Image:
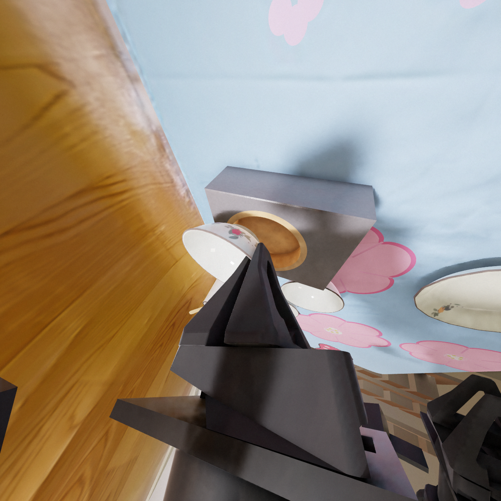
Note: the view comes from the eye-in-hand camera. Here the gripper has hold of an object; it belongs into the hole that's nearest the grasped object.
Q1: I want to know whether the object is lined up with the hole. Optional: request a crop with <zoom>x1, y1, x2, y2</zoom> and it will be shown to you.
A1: <zoom>150, 130, 360, 340</zoom>
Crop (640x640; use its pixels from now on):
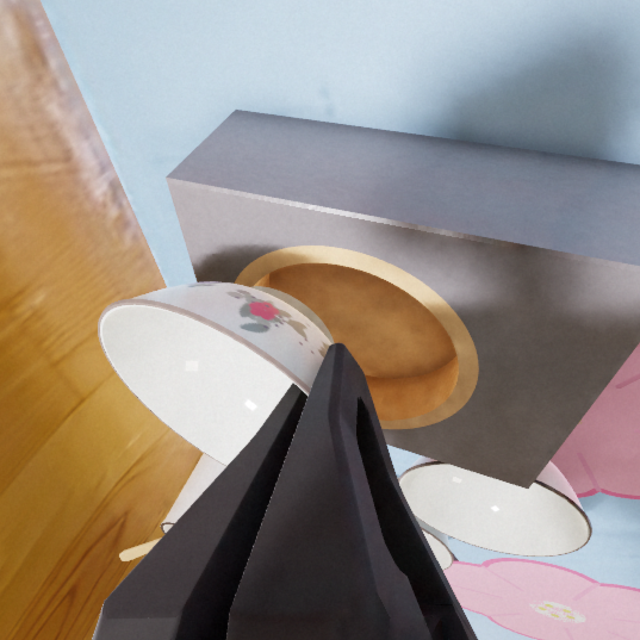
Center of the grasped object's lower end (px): (283, 331)
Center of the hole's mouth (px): (344, 353)
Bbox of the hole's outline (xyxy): [244, 262, 458, 420]
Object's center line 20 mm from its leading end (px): (252, 374)
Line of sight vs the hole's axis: 52°
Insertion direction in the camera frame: [0.37, -0.74, 0.56]
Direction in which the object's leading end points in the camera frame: [0.46, -0.73, 0.51]
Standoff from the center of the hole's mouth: 0.56 cm
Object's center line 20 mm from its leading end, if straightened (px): (258, 375)
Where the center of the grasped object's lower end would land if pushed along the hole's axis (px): (289, 320)
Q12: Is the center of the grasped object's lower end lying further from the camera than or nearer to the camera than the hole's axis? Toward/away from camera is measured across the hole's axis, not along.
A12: Nearer
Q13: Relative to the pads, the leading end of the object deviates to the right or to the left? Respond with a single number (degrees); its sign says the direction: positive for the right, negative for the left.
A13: 21
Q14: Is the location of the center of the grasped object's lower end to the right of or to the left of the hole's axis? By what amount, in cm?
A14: 2.24 cm left
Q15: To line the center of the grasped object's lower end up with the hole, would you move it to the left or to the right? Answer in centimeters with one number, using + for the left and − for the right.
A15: -2.24
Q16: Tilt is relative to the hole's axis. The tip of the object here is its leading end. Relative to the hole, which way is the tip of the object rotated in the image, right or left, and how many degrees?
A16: Right, 5 degrees
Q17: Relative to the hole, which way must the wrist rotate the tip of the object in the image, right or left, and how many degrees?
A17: Left, 5 degrees
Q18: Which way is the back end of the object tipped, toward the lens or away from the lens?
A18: Away from the lens
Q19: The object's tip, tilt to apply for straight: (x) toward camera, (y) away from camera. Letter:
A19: y
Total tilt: 6°
